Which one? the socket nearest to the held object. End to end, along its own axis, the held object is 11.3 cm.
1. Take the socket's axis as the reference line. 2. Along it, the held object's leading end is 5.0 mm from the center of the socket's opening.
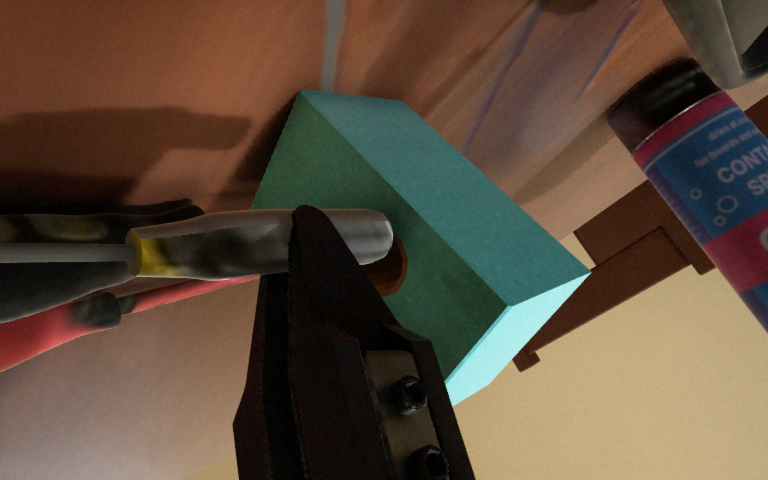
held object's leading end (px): (379, 235)
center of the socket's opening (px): (379, 260)
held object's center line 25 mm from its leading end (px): (291, 239)
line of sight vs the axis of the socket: 43°
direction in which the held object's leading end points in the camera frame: [0.71, -0.04, 0.71]
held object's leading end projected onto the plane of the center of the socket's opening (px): (393, 233)
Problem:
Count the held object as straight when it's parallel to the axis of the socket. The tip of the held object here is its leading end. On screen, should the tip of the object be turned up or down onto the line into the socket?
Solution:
up
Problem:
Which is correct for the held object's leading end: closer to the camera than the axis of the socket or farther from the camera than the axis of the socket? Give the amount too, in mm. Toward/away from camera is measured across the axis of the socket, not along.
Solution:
6 mm closer
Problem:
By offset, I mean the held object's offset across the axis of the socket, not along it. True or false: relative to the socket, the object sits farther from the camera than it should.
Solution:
False
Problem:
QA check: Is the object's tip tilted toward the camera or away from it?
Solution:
The tip is tilted 3° toward the camera.
